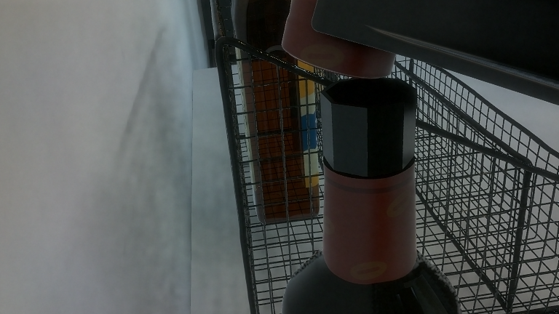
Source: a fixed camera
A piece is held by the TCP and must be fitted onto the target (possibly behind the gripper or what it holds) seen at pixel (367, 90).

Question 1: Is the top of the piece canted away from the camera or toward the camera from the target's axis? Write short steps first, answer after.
Bottom at (334, 62)
10 mm back along its center line: (344, 27)
If it were straight, that would be at (333, 27)
The difference has a component of 0.5 px away from the camera
At about 0.81 px/mm, that's 0.5 / 0.81 = 0.6 mm
Its top leans asin(0.6 / 10) = 3° that way, so its bottom points toward the camera
Answer: away

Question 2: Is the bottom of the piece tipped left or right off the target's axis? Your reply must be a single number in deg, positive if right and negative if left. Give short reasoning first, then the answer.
Bottom at (334, 62)
10 mm back along its center line: (344, 27)
If it were straight, that would be at (333, 27)
The difference has a component of 11.3 px right
At about 3.67 px/mm, that's 11.3 / 3.67 = 3.1 mm
Its top leans asin(3.1 / 10) = 18° that way, so its bottom points left
Answer: -18
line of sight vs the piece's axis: 77°
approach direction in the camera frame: [0.08, 0.89, 0.45]
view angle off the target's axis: 71°
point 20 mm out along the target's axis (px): (367, 19)
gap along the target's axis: 8.0 mm
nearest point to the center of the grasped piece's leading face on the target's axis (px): (367, 63)
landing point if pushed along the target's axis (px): (335, 89)
